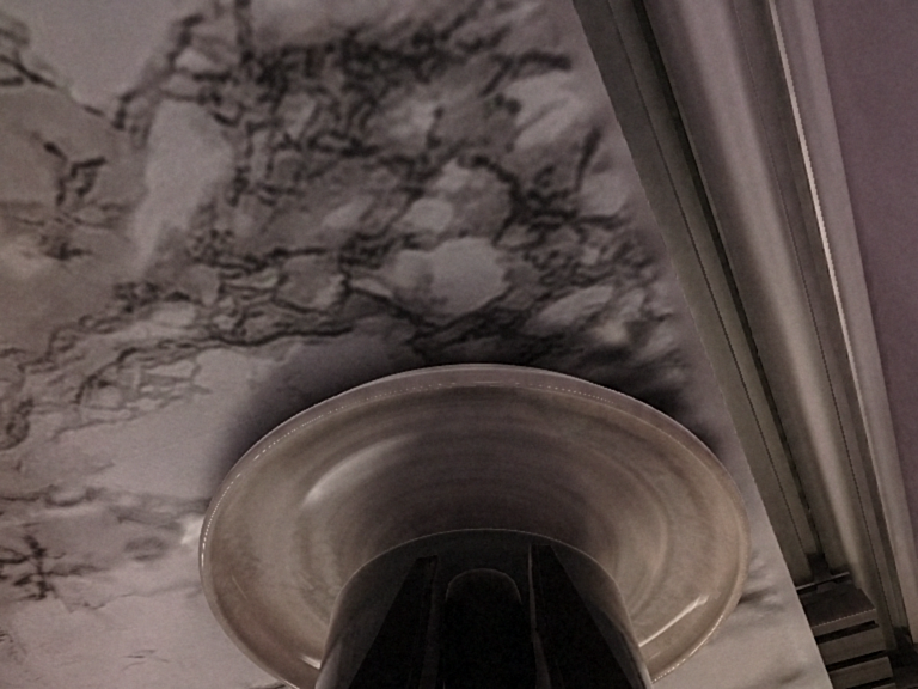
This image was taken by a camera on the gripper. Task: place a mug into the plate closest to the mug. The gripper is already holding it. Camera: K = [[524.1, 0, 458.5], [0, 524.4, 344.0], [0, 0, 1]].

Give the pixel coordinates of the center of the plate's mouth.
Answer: (475, 599)
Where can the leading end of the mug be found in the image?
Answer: (477, 610)
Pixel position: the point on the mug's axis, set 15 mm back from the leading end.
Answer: (480, 660)
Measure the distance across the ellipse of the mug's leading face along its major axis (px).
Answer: 272 px
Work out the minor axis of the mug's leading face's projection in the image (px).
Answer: 150 px
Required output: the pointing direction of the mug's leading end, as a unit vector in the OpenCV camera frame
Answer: [-0.02, -0.56, 0.83]
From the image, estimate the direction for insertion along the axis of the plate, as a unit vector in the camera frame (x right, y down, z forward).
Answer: [-0.01, -0.51, 0.86]
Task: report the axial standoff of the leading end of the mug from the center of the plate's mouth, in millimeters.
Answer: 9.6 mm
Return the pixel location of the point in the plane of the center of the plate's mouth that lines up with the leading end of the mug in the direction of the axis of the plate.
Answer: (476, 583)
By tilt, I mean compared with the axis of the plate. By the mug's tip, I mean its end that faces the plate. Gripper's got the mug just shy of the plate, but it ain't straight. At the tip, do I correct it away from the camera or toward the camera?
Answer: Away
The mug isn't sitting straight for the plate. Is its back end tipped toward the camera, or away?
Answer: Away
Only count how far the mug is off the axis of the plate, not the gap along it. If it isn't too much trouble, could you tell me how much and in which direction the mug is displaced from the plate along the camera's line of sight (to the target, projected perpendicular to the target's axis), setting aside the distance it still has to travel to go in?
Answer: 8.9 mm toward the camera
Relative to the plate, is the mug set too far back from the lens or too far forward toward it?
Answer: Too far forward toward the lens, 8.9 mm.
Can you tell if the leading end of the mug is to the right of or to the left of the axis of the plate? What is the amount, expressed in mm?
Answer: right, 0.6 mm
